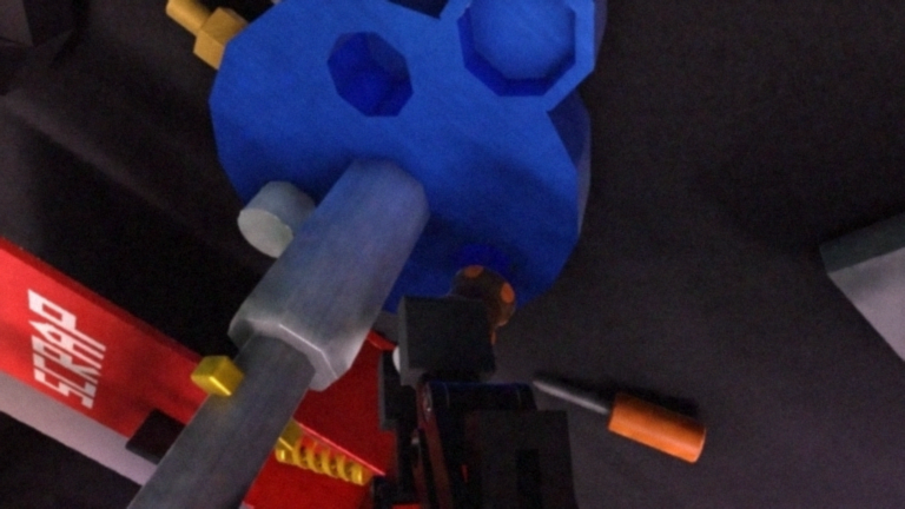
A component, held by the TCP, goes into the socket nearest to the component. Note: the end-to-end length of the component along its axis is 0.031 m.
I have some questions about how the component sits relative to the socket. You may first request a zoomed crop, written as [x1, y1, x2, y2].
[390, 190, 570, 370]
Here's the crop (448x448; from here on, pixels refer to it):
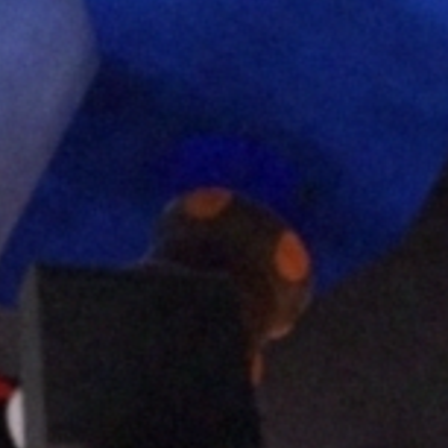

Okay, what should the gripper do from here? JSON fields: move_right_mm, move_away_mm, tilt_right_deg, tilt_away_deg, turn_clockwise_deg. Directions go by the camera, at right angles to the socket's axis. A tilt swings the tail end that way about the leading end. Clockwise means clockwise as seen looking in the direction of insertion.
{"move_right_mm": -2.8, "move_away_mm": 0.2, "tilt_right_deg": 12, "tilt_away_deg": 1, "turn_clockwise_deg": 0}
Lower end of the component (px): (241, 248)
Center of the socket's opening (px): (231, 199)
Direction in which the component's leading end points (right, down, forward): [0.49, -0.57, 0.65]
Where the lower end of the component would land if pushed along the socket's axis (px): (256, 207)
